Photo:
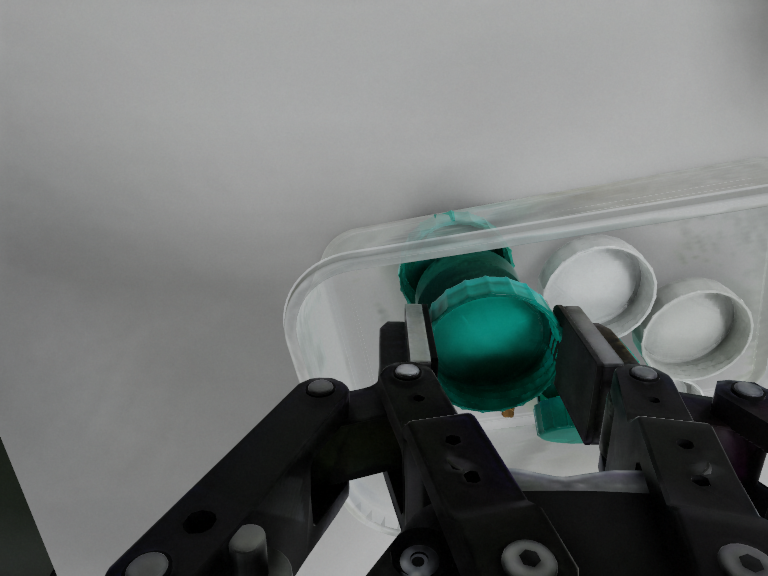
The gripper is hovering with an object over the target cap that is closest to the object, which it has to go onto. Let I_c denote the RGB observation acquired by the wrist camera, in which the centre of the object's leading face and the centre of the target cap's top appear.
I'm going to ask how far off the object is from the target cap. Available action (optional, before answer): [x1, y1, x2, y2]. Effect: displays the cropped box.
[380, 130, 660, 410]
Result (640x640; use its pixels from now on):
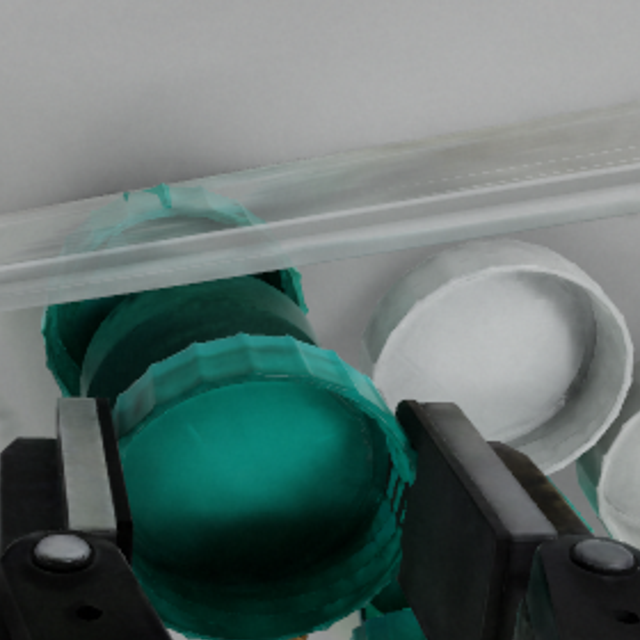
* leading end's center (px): [242, 465]
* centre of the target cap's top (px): [210, 417]
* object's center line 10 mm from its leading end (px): [254, 508]
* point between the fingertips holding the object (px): [242, 474]
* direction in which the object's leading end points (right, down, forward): [0.01, -0.47, 0.88]
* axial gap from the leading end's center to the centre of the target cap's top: 23.2 mm
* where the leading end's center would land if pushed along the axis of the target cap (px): [220, 380]
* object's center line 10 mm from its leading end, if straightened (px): [253, 508]

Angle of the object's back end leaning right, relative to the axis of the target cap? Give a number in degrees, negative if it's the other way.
1

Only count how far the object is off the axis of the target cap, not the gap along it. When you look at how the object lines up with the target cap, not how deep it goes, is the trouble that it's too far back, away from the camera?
No

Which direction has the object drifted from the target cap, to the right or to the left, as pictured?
It has drifted to the right.

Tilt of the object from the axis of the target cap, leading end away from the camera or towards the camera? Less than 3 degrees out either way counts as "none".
none

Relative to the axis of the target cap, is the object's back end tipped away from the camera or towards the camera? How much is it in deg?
1 degree away
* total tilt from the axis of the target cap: 1 degree
